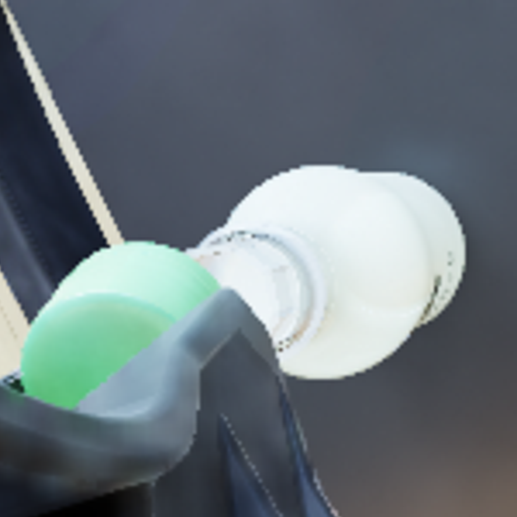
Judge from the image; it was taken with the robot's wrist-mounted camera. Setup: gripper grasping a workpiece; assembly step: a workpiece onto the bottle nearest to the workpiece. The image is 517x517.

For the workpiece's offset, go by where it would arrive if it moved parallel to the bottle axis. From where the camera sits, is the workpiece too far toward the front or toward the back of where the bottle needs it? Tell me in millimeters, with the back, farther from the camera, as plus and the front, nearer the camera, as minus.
+2 mm

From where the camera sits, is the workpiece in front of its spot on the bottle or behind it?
behind

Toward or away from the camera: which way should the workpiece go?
Toward the camera

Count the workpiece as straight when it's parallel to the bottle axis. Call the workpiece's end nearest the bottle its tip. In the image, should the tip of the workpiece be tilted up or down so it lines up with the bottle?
down

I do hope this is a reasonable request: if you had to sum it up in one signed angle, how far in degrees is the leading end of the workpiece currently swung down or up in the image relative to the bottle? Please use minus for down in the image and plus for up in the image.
+18.1°
